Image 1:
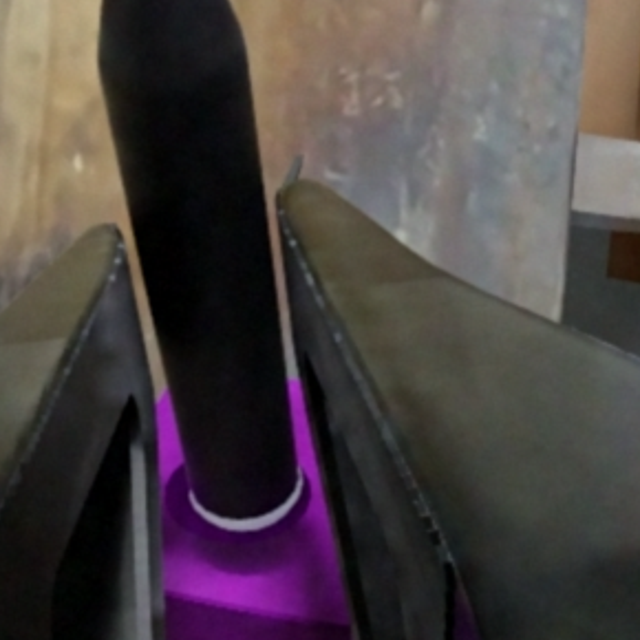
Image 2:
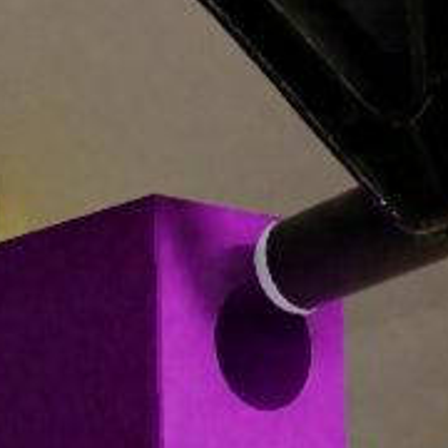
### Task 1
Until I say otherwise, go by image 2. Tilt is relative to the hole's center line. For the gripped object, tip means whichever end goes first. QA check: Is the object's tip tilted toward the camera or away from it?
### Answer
The tip is tilted 5° toward the camera.
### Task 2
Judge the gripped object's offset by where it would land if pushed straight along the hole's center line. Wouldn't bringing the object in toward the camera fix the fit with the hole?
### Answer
No
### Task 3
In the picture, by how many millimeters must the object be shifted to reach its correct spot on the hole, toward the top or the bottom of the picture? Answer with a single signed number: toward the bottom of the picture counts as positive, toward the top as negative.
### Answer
+9.5 mm
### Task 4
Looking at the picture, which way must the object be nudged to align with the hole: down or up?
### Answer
Down
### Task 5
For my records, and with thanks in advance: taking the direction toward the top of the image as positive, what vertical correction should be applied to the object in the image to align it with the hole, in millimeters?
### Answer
-9.5 mm
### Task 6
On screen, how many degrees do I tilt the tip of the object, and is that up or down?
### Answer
8°, up
